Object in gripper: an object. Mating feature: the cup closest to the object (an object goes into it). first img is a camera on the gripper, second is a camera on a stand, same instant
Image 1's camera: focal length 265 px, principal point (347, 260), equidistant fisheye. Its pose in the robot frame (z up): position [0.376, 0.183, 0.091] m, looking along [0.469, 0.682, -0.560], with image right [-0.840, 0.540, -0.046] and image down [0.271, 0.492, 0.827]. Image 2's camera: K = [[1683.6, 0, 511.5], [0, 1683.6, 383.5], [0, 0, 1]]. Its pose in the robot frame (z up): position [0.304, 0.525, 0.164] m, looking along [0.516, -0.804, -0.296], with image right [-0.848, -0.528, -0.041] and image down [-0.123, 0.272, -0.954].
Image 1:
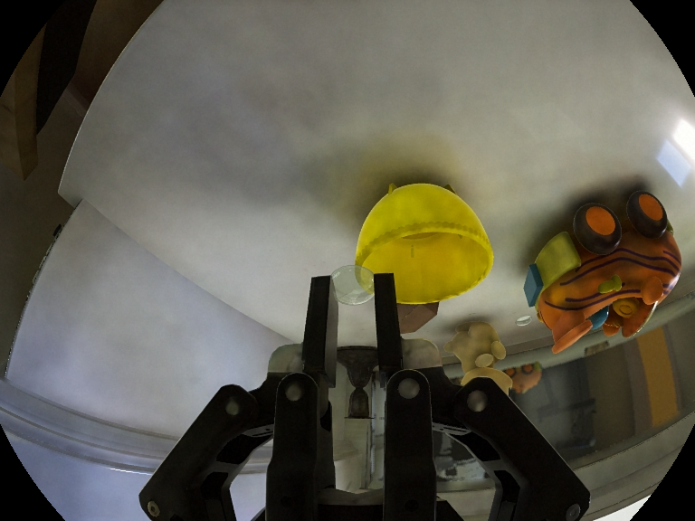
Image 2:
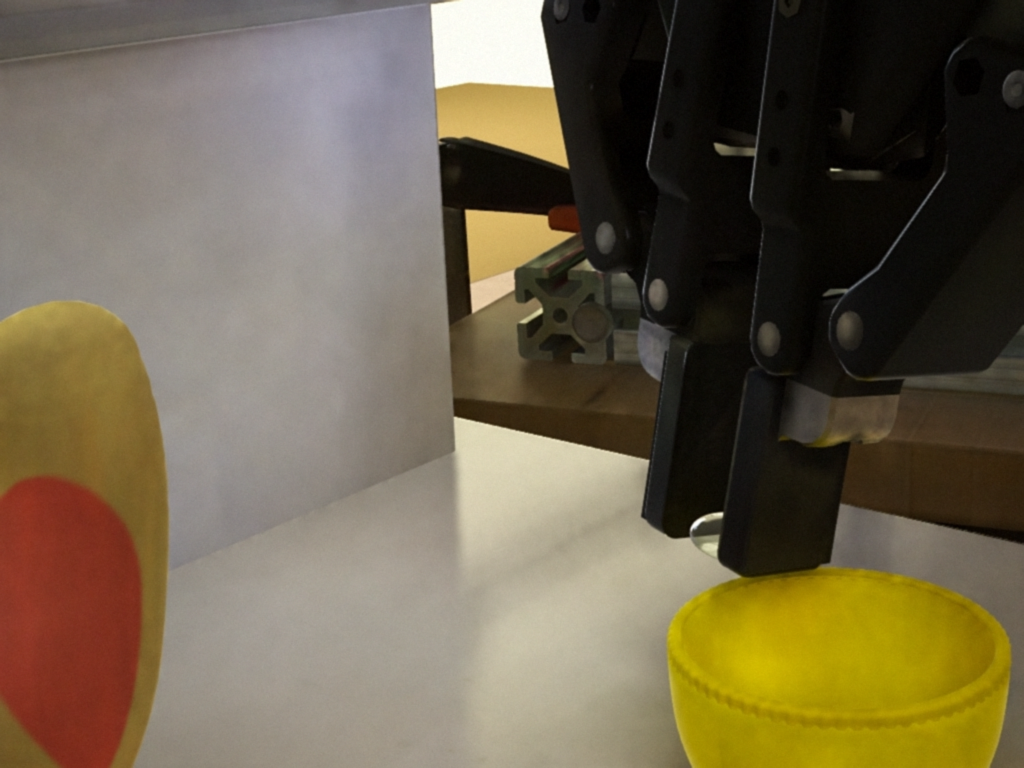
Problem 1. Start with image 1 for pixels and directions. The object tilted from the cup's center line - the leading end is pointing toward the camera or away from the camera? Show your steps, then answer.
If it were straight, the object would be seen about 60° from end-on
It's seen about 44° from end-on
Its tail end leans 60 - 44 = 16° toward the camera, so its leading end points away from the camera
Answer: away

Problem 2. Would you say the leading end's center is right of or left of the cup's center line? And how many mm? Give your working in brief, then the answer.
Leading end at (353, 281), cup at (425, 274)
Gap along the axis ≈ 3.7 mm
Pushed straight in, it lands at (353, 273)
Its miss has a component of 72.4 px left
Scale that way ≈ 2.48 px/mm
Offset = 72.4 / 2.48 = 29.2 mm
Answer: left, 29.2 mm

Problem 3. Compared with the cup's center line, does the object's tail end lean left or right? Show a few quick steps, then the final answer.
Leading end at (353, 281)
10 mm back along its center line: (352, 300)
If it were straight, that would be at (352, 304)
The difference has a component of 1.6 px right
At about 2.67 px/mm, that's 1.6 / 2.67 = 0.6 mm
Its tail end leans asin(0.6 / 10) = 3° that way, so its leading end points left
Answer: right
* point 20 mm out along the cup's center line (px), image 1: (430, 320)
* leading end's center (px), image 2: (739, 555)
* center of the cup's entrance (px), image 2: (835, 633)
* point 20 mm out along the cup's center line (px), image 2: (837, 525)
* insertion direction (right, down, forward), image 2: [0.04, 0.95, 0.30]
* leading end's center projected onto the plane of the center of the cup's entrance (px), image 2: (739, 574)
